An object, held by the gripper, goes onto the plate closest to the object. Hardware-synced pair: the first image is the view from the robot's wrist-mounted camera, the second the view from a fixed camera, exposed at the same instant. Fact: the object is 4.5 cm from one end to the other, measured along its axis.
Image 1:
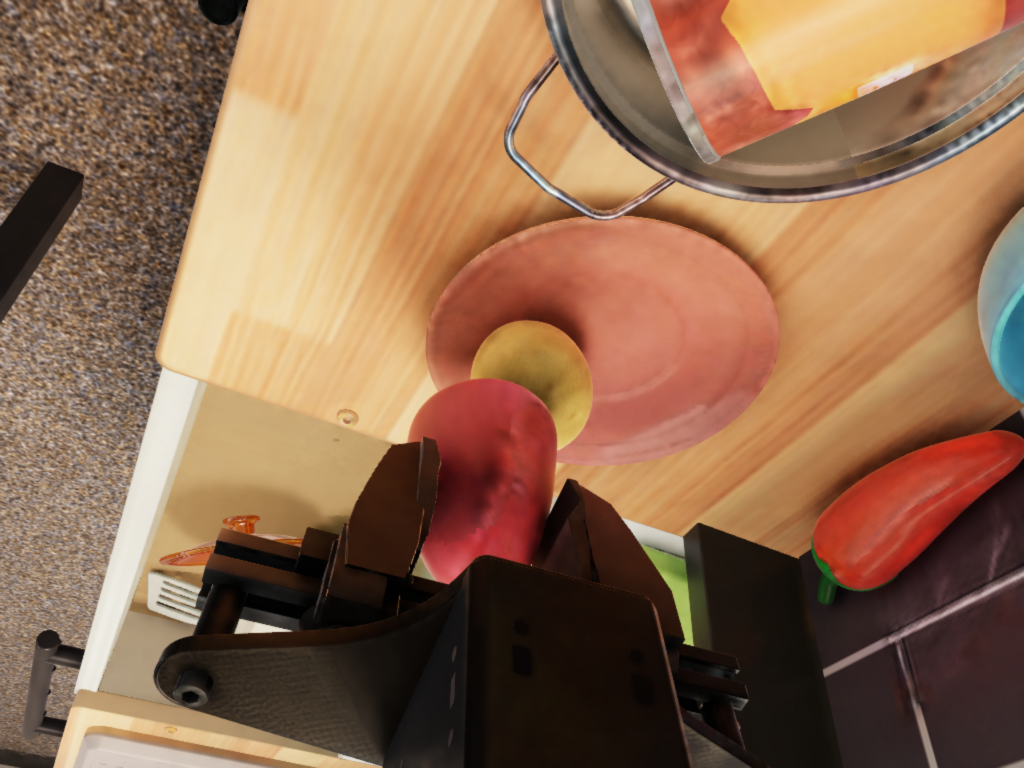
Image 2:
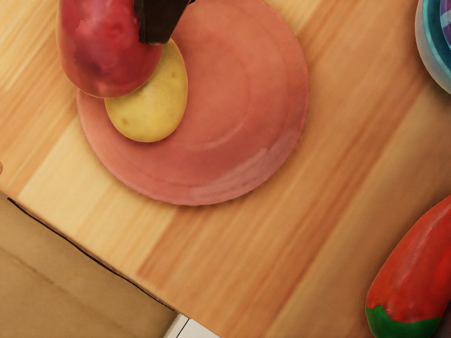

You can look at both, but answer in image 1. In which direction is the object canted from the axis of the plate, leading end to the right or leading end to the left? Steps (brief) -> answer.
Leading end at (485,440)
30 mm back along its center line: (479,528)
If it were straight, that would be at (476,542)
The difference has a component of 3.7 px to the right
At about 4.39 px/mm, that's 3.7 / 4.39 = 0.8 mm
Its rear end leans asin(0.8 / 30) = 2° that way, so its leading end points to the left
=> Left

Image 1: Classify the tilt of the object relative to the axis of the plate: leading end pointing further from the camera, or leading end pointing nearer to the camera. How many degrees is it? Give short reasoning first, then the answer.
Leading end at (485,440)
30 mm back along its center line: (479,528)
If it were straight, that would be at (476,542)
The difference has a component of 12.7 px nearer to the camera
At about 2.37 px/mm, that's 12.7 / 2.37 = 5.4 mm
Its rear end leans asin(5.4 / 30) = 10° that way, so its leading end points further from the camera
=> 10 deg further

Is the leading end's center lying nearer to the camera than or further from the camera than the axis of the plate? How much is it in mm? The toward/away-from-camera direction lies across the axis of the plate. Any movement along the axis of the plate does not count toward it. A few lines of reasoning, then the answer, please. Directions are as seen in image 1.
Image 1: leading end at (485,440), plate at (599,353)
Image 2: leading end at (113,49), plate at (193,89)
Let g be the gap along the axis, d the offset away from image 1's camera, and s the offset to the right in image 1
s ≈ -29.9 mm
In image 1 it looks 20.7 mm out along the axis: 0.72 g + 0.69 d + 0.06 s = 20.7
In image 2 it looks 15.3 mm out along the axis: 0.26 g - 0.96 d - 0.14 s = 15.3
Solving: g = 33.6 mm, d = -2.5 mm
=> 2.5 mm nearer

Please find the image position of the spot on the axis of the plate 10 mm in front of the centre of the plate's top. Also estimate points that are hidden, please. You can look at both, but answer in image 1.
(600,380)

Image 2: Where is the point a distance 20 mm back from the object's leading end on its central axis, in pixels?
(109,21)

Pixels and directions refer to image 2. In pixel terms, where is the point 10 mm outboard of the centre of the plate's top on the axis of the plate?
(193,83)

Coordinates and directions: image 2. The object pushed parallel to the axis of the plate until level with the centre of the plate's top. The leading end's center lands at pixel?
(123,75)

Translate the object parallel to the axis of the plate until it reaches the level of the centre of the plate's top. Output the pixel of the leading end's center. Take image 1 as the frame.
(493,345)
